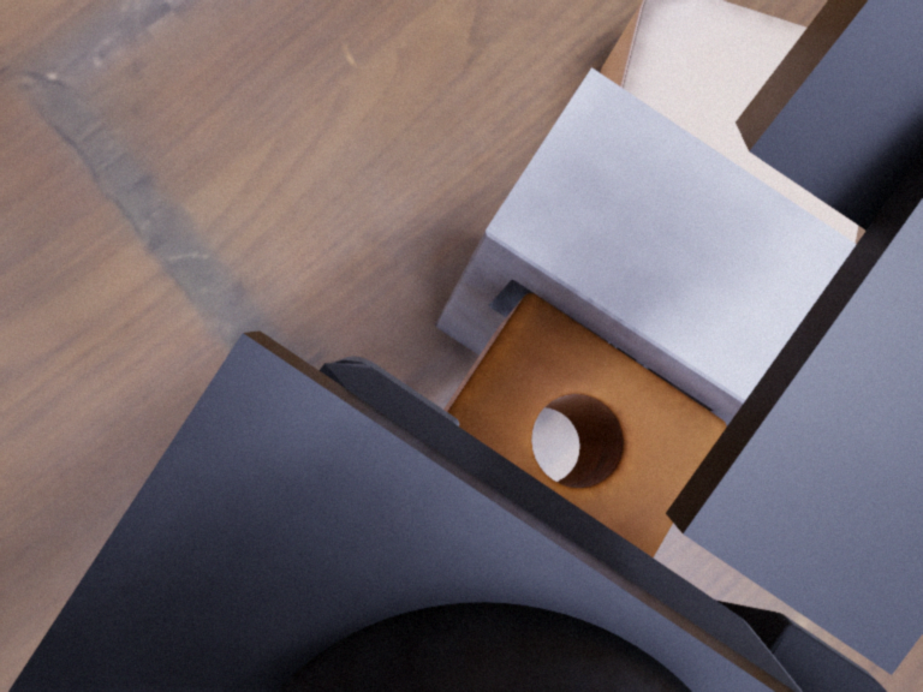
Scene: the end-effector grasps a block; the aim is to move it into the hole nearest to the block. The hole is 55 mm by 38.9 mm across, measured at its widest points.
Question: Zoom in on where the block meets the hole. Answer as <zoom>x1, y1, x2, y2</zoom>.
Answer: <zoom>360, 70, 920, 630</zoom>
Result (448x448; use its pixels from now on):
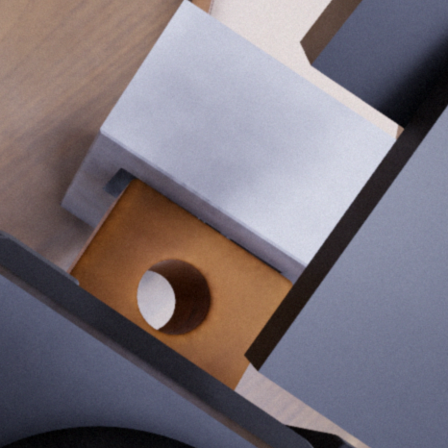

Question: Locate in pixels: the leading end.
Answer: [195, 238]

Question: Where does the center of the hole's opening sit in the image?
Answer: [183, 227]

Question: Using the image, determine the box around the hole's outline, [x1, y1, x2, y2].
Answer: [101, 167, 283, 275]

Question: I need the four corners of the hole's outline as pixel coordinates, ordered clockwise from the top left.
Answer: [121, 167], [283, 273], [234, 275], [101, 189]

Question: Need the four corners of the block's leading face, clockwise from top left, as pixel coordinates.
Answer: [135, 175], [296, 283], [245, 290], [113, 201]

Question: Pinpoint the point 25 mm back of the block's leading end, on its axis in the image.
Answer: [153, 306]

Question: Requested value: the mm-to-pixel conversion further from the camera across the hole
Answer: 0.7

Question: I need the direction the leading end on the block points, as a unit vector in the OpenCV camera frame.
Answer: [0.55, -0.81, 0.19]

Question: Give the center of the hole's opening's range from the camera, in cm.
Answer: 19.2 cm

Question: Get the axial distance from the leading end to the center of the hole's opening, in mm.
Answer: 1.7 mm

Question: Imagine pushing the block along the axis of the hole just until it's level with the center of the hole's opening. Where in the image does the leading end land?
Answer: [198, 233]

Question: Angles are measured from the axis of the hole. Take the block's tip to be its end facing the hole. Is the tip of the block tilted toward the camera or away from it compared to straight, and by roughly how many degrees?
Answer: Away from the camera, 3°

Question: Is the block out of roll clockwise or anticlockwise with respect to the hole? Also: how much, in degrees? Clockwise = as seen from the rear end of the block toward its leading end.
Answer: anticlockwise, 2 degrees

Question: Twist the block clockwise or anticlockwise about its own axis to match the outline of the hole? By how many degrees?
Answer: clockwise, 2 degrees

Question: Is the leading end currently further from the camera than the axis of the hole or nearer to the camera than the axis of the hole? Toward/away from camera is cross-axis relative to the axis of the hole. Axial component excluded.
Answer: nearer

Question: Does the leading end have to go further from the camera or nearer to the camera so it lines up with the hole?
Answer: further

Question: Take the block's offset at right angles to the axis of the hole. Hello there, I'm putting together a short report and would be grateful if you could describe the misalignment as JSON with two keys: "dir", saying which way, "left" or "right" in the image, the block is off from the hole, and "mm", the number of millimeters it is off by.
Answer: {"dir": "right", "mm": 5.0}

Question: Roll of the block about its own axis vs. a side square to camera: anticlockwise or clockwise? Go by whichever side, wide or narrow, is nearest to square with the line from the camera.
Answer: clockwise

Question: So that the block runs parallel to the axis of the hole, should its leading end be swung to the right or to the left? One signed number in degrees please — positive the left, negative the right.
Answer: 1

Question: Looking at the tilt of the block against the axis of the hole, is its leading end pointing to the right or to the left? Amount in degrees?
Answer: right, 1 degree
